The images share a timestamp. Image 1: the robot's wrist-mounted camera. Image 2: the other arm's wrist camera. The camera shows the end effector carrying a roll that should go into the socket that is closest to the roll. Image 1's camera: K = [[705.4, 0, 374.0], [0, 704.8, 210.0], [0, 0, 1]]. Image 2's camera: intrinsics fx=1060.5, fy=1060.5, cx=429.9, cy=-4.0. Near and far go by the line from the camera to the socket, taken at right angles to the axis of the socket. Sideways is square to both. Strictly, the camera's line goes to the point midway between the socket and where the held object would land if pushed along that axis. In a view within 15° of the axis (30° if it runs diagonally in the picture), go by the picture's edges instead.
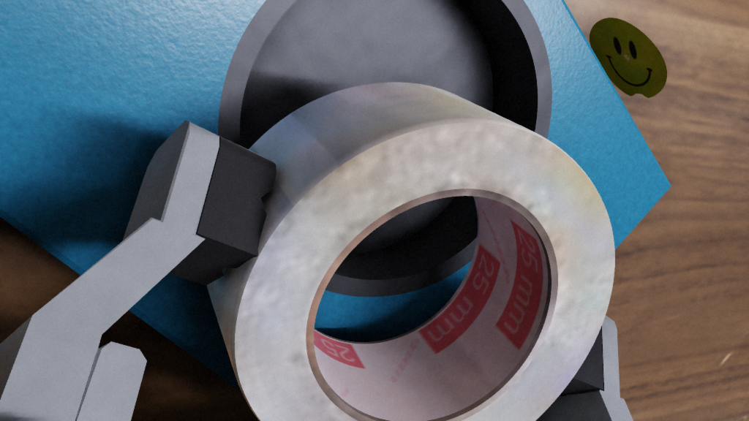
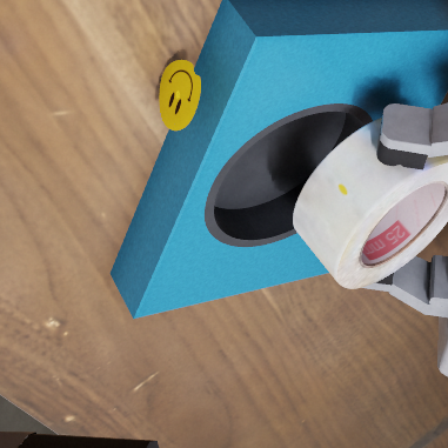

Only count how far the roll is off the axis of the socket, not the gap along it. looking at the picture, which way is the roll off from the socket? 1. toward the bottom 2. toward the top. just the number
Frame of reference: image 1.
1
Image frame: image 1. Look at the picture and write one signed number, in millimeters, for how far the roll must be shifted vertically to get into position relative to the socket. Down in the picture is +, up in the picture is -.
-23.6 mm
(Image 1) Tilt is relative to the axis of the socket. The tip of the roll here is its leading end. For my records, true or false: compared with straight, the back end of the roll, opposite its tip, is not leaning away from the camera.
True
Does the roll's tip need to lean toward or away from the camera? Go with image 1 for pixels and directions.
It needs to lean toward the camera.
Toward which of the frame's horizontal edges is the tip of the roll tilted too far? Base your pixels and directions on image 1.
Toward the top edge
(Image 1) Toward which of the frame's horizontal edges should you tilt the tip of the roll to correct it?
Toward the bottom edge
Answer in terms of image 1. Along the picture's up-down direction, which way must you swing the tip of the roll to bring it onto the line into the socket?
Downward
